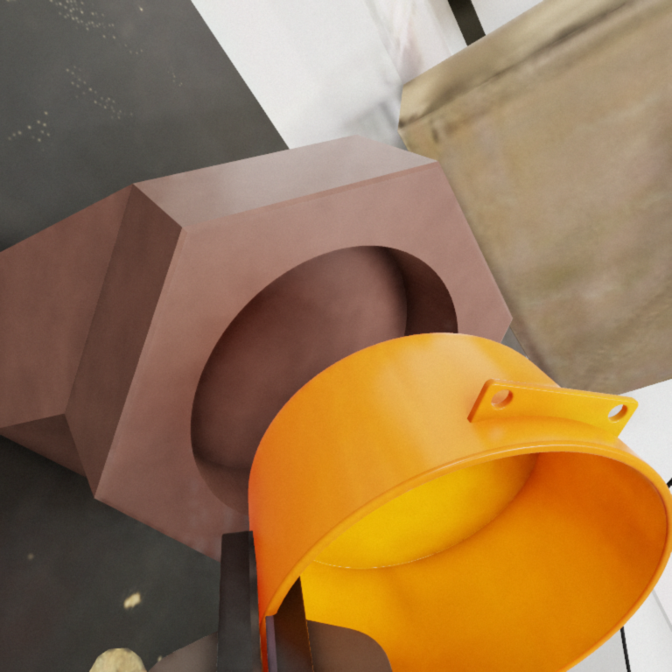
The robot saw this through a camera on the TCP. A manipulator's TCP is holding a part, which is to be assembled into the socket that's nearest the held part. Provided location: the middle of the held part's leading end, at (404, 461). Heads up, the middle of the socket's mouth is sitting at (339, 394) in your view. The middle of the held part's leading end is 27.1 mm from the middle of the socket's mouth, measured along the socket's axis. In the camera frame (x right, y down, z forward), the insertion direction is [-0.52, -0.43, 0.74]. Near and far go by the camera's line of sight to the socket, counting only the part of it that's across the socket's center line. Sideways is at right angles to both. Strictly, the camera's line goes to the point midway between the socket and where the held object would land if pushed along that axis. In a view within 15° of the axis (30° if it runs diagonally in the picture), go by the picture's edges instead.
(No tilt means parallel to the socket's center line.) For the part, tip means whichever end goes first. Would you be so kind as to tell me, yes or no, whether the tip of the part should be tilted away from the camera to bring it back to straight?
No
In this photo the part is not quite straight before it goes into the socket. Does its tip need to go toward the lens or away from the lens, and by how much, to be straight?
Toward the lens, 10°
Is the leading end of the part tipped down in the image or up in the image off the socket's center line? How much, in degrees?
up, 15°
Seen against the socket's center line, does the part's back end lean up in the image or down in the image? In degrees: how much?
down, 15°
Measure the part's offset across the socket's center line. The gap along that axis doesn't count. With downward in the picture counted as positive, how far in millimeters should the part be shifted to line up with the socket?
-1.0 mm
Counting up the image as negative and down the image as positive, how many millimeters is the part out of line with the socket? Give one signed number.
+1.0 mm
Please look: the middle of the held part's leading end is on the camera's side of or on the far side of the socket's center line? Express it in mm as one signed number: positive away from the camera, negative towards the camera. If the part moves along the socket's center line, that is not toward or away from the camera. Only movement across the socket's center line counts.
+5.4
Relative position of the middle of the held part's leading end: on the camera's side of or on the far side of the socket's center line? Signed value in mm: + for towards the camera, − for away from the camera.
-5.4
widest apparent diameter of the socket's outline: 313 px
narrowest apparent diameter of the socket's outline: 219 px
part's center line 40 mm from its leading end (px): (470, 601)
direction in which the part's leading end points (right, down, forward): [-0.23, -0.51, 0.83]
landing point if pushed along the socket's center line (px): (346, 405)
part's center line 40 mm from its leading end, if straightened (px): (524, 577)
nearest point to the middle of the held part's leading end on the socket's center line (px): (397, 449)
